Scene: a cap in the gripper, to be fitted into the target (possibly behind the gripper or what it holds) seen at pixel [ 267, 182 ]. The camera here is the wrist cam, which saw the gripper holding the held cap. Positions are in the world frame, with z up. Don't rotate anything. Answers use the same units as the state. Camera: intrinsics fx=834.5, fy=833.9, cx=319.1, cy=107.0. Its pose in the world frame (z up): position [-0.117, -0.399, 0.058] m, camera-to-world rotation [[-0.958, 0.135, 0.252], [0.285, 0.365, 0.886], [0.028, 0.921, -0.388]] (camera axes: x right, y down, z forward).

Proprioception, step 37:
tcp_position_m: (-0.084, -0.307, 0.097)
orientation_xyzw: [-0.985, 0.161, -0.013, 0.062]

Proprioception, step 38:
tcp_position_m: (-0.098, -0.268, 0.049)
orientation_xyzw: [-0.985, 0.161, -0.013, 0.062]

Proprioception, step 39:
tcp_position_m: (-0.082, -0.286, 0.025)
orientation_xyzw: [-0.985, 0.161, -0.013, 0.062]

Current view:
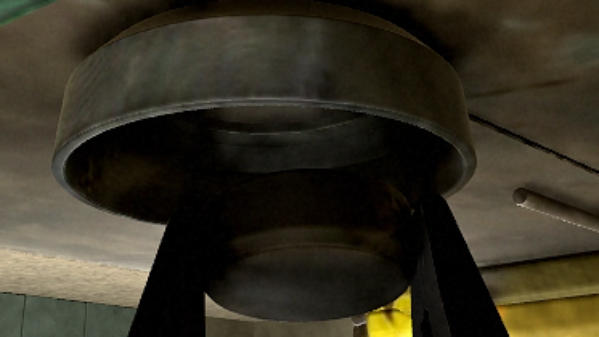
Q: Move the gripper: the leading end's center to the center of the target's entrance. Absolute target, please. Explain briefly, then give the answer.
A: Now at (-0.082, -0.286, 0.025)
Move by (0.005, -0.002, -0.006)
x: -0.082 + 0.005 = -0.077
y: -0.286 - 0.002 = -0.288
z: 0.025 - 0.006 = 0.019
So: (-0.077, -0.288, 0.019)
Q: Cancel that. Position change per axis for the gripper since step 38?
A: (0.016, -0.018, -0.024)
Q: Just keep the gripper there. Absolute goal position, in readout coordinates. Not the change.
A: (-0.082, -0.286, 0.025)
